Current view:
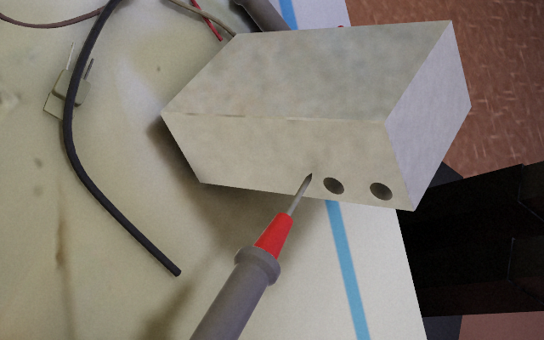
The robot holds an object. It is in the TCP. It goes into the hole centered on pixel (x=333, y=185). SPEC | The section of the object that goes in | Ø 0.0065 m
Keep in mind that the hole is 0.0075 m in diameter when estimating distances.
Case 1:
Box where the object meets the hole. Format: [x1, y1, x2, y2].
[250, 100, 380, 230]
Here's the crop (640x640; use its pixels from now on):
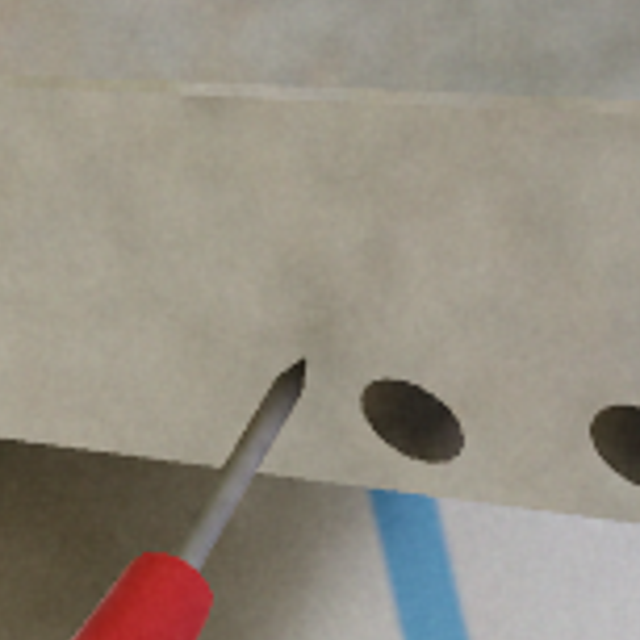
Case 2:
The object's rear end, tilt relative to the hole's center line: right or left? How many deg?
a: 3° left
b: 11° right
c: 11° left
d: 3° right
d
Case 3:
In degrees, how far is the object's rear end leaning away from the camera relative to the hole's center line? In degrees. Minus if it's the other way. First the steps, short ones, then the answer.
If it were straight, the object would be seen about 55° from end-on
It's seen about 47° from end-on
Its rear end leans 55 - 47 = 8° closer to the camera, so its leading end points farther from the camera
=> -8
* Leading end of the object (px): (306, 355)
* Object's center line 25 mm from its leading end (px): (151, 617)
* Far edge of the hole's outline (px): (392, 448)
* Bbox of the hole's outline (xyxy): [361, 378, 464, 463]
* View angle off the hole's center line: 54°
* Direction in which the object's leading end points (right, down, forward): [0.42, -0.63, 0.66]
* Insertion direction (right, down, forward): [0.51, -0.66, 0.55]
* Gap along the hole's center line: 0.1 mm
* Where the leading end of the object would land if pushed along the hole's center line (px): (307, 354)
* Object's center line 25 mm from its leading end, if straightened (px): (113, 628)
